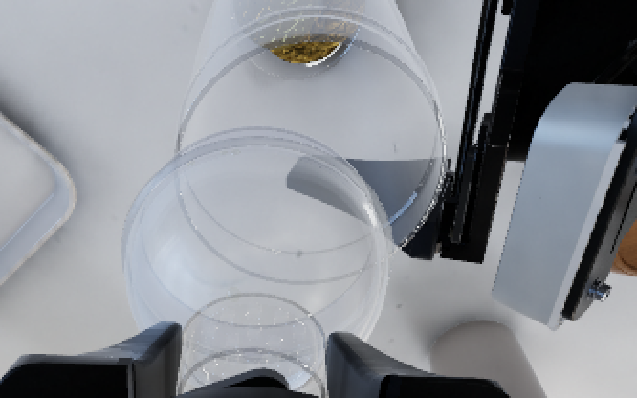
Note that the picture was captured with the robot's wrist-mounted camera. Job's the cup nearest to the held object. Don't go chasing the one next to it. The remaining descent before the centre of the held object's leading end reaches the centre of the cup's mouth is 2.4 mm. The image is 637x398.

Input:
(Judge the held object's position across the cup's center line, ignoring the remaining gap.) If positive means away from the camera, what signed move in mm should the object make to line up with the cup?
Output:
-20.4 mm
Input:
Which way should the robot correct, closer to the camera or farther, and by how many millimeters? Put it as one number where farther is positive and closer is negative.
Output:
-20.4 mm
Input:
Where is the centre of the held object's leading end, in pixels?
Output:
(256, 239)
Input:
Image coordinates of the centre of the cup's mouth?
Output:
(307, 179)
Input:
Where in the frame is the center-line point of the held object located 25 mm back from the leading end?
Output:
(255, 285)
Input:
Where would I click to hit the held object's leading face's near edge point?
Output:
(251, 125)
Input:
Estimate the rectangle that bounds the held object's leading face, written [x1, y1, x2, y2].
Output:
[139, 124, 375, 327]
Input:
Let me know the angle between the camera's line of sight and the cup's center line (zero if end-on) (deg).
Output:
30°
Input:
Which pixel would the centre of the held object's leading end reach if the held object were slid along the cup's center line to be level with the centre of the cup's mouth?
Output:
(256, 235)
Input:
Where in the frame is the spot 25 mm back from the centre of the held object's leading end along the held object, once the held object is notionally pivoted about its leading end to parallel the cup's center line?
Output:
(254, 286)
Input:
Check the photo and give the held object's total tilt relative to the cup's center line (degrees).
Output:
1°
